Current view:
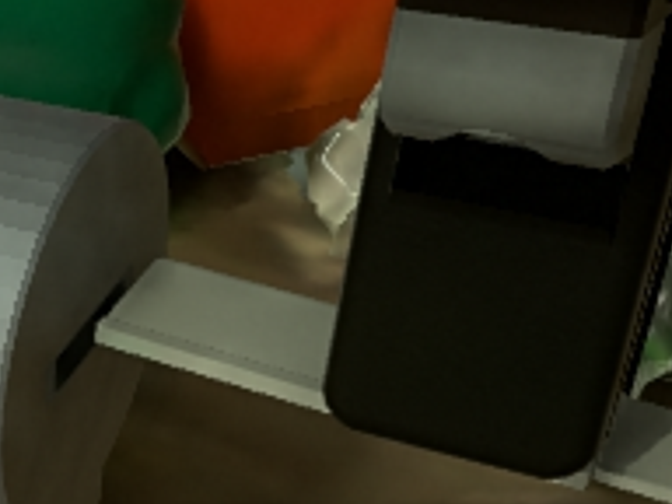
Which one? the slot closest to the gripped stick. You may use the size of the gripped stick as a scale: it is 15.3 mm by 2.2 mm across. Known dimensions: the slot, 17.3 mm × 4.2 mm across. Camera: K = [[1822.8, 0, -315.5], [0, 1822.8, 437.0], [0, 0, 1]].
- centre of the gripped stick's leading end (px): [127, 297]
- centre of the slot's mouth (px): [90, 332]
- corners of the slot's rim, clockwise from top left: [125, 272], [123, 307], [54, 396], [55, 360]
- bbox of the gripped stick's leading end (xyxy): [93, 252, 159, 345]
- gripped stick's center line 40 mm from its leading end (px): [565, 424]
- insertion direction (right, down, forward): [-0.83, -0.26, 0.49]
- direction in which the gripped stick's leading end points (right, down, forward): [-0.83, -0.31, 0.47]
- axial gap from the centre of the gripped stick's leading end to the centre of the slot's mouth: 3.2 mm
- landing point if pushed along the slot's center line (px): [95, 290]

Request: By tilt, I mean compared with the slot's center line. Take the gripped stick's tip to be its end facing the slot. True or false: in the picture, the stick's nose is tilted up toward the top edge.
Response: True

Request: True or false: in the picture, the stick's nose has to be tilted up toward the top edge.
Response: False

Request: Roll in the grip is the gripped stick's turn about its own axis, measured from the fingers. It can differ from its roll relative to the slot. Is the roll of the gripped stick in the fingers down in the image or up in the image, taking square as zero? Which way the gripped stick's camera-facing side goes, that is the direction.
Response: down

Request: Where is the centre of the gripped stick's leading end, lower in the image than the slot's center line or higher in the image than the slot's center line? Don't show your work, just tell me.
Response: higher

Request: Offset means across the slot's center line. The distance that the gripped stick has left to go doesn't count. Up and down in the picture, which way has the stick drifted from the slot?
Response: Up

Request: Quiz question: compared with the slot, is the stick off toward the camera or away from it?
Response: Toward it

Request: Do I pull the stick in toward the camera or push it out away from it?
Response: Push it out away from the camera, 1.9 mm.
